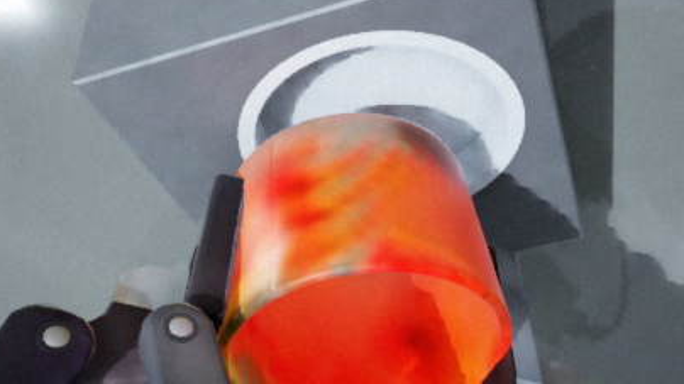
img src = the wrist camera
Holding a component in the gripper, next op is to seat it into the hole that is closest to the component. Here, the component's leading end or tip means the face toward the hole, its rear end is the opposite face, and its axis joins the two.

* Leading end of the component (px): [346, 195]
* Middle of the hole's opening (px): [382, 138]
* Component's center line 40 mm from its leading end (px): [366, 345]
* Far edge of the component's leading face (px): [354, 267]
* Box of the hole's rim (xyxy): [255, 44, 507, 213]
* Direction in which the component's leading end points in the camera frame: [-0.11, -0.68, 0.73]
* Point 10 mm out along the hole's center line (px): [385, 173]
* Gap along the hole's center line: 5.5 mm
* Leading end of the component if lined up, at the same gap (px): [383, 157]
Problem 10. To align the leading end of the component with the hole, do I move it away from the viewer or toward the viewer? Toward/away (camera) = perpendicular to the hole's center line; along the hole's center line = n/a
Toward
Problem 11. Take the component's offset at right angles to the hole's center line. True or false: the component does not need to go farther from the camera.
True
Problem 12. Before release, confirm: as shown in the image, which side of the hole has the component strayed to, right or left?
Left
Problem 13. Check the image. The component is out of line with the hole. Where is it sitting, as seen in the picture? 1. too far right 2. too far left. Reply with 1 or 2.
2
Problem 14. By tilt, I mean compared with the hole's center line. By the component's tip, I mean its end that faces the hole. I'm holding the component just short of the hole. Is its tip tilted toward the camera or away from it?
Away from the camera.
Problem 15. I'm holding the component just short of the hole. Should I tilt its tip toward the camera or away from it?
Toward the camera.
